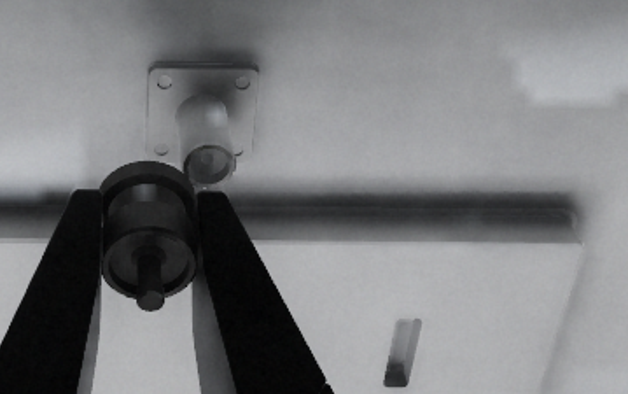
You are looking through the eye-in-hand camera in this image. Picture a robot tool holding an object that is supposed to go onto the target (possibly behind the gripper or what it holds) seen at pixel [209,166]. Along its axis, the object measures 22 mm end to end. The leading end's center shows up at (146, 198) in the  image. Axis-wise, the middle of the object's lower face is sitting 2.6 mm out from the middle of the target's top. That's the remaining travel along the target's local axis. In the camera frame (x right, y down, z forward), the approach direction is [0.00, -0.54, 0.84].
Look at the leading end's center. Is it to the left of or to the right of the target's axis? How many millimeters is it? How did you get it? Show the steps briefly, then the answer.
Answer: Leading end at (146, 198), target at (209, 166)
Gap along the axis ≈ 2.6 mm
Pushed straight on, it lands at (145, 189)
Its miss has a component of 65.5 px to the left
Scale that way ≈ 6.66 px/mm
Offset = 65.5 / 6.66 = 9.8 mm
Answer: 9.8 mm left
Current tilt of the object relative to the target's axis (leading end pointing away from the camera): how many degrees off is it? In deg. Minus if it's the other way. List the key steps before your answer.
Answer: Leading end at (146, 198)
20 mm back along its center line: (150, 291)
If it were straight, that would be at (150, 283)
The difference has a component of 8.2 px further from the camera
At about 5.89 px/mm, that's 8.2 / 5.89 = 1.4 mm
Its tail end leans asin(1.4 / 20) = 4° that way, so its leading end points nearer to the camera
Answer: -4
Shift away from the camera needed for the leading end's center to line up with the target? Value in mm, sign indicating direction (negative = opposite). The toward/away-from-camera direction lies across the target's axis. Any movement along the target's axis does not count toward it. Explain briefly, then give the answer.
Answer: Leading end at (146, 198), target at (209, 166)
Gap along the axis ≈ 2.6 mm
Pushed straight on, it lands at (145, 189)
Its miss has a component of 16.2 px further from the camera
Scale that way ≈ 5.58 px/mm
Offset = 16.2 / 5.58 = 2.9 mm
Answer: -2.9
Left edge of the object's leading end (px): (96, 203)
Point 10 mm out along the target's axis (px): (214, 204)
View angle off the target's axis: 33°
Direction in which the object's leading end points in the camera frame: [0.00, -0.60, 0.80]
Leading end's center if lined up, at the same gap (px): (210, 176)
